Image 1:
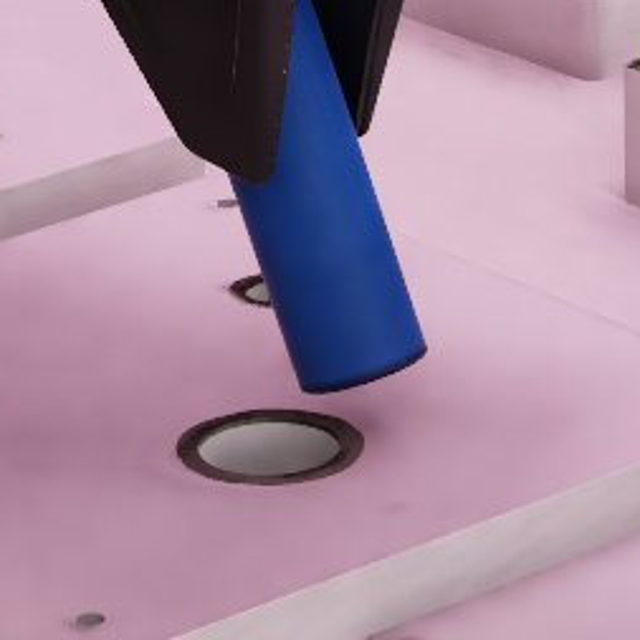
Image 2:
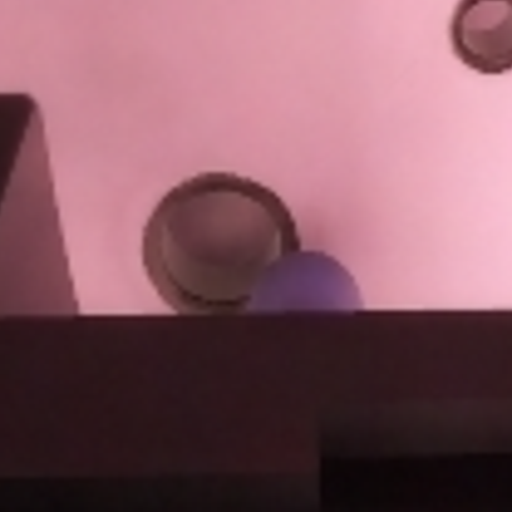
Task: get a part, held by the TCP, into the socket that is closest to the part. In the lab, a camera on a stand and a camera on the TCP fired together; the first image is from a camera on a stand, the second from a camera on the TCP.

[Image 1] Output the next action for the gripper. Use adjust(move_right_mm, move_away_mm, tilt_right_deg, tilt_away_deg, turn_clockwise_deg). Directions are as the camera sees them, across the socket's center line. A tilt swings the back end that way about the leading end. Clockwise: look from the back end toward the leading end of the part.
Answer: adjust(-11.8, -5.2, 16, -13, 0)
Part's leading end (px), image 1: (365, 373)
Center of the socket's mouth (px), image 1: (269, 445)
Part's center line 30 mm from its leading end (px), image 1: (285, 136)
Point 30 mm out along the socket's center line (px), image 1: (259, 211)
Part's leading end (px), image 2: (306, 314)
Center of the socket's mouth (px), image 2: (221, 248)
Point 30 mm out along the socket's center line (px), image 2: (214, 401)
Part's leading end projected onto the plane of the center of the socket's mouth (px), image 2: (304, 283)
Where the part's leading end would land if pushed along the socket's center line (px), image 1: (367, 424)

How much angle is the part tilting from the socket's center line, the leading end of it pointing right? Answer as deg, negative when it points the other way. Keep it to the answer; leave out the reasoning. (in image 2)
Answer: 1.0
